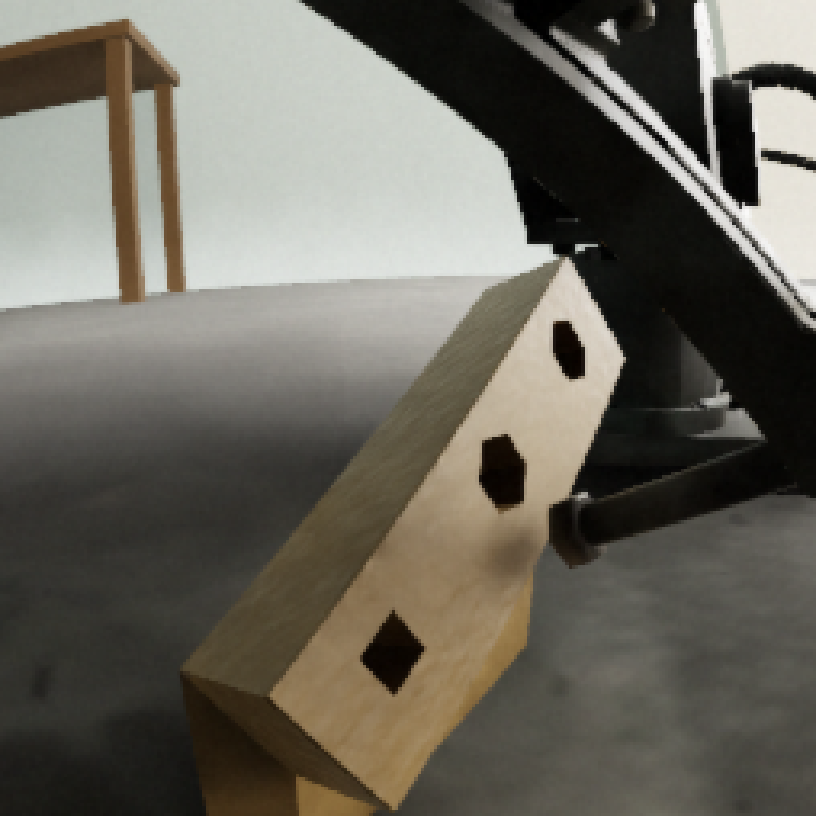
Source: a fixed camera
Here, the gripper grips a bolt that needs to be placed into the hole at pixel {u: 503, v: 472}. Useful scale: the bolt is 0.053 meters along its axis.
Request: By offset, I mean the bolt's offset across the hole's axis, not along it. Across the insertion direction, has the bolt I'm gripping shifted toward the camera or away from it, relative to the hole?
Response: It has shifted away from the camera.
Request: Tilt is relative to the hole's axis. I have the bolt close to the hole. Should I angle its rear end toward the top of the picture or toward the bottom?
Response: Bottom
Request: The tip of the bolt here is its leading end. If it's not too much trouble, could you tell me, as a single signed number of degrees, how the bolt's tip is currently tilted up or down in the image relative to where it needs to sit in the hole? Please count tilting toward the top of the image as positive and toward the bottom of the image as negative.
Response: -8.3°
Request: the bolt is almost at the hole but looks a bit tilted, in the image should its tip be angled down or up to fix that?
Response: its tip should be angled up.
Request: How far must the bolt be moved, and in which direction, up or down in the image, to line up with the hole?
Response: 8.6 mm up
